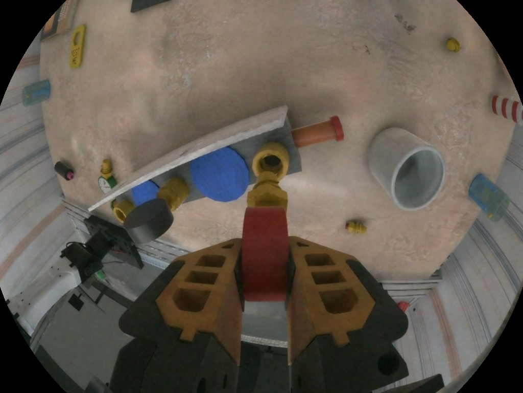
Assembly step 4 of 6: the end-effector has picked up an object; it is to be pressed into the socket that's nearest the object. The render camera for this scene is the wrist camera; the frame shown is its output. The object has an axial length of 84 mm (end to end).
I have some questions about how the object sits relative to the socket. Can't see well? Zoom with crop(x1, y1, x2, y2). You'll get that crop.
crop(190, 130, 310, 250)
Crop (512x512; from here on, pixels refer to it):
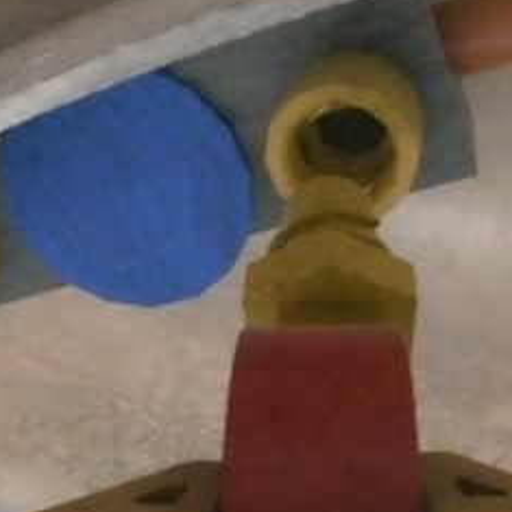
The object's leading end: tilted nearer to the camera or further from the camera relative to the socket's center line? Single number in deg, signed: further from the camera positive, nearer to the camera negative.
-10
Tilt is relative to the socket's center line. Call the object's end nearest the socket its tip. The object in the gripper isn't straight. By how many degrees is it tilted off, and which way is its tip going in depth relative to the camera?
10°, tip toward the camera
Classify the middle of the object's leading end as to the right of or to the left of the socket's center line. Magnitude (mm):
0.5 mm right
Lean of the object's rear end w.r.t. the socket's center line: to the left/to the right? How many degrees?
10 deg right
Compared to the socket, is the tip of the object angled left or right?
Left.
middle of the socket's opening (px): [340, 157]
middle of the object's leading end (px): [329, 206]
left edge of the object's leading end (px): [286, 199]
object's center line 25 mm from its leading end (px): [330, 314]
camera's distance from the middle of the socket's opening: 15.5 cm
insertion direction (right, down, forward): [0.16, -0.53, 0.84]
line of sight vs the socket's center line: 24 deg
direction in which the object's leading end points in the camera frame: [0.02, -0.69, 0.72]
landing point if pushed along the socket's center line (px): [343, 158]
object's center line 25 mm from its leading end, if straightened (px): [306, 285]
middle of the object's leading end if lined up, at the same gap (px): [326, 205]
